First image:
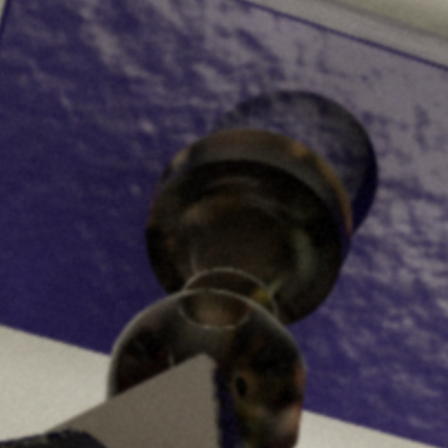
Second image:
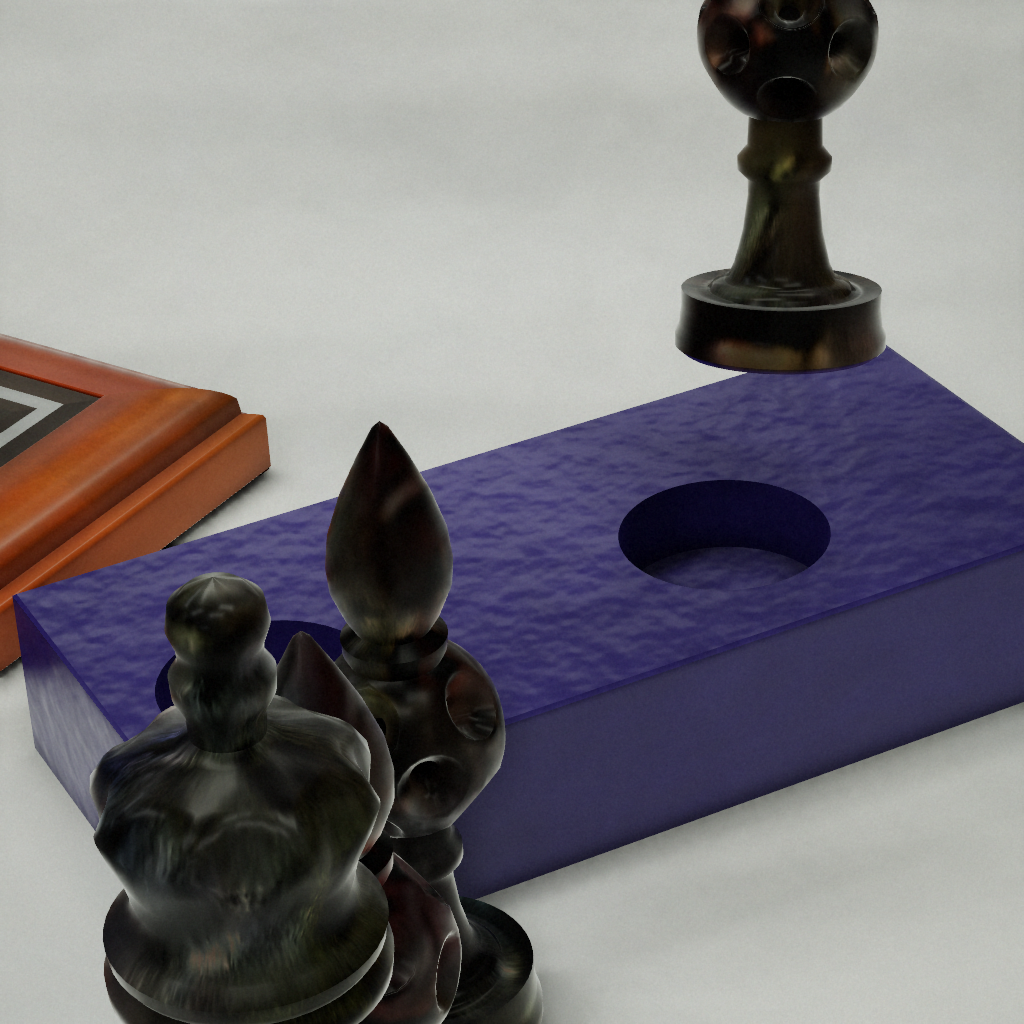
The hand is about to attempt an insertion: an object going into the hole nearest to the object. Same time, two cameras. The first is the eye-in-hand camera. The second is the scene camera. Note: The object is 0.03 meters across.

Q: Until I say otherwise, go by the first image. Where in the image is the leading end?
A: [252, 218]

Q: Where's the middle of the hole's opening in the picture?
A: [285, 180]

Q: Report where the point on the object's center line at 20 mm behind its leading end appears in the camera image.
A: [231, 287]

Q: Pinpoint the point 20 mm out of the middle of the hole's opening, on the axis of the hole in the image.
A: [297, 224]

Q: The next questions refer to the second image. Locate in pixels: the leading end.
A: [779, 351]

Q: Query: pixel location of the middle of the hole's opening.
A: [724, 533]

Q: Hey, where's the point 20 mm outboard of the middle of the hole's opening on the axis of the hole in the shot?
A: [722, 414]

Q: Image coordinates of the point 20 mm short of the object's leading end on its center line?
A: [784, 214]

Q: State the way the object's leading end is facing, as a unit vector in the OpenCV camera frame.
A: [-0.01, 0.95, 0.30]

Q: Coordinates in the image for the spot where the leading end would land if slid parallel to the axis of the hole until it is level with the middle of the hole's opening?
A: [781, 522]

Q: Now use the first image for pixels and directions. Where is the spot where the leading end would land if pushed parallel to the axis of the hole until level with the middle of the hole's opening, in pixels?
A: [241, 155]

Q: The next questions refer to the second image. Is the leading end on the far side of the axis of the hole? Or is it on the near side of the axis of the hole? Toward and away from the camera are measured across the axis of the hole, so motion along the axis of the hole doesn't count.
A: far side

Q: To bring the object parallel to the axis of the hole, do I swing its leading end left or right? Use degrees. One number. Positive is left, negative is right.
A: -2.4

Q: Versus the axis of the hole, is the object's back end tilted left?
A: no

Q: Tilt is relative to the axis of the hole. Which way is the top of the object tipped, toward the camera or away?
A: away

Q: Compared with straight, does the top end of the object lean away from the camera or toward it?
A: away

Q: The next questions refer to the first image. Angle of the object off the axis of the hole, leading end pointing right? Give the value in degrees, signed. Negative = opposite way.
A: 13.2

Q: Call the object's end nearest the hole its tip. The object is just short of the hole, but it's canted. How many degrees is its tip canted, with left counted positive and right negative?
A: -13.2°
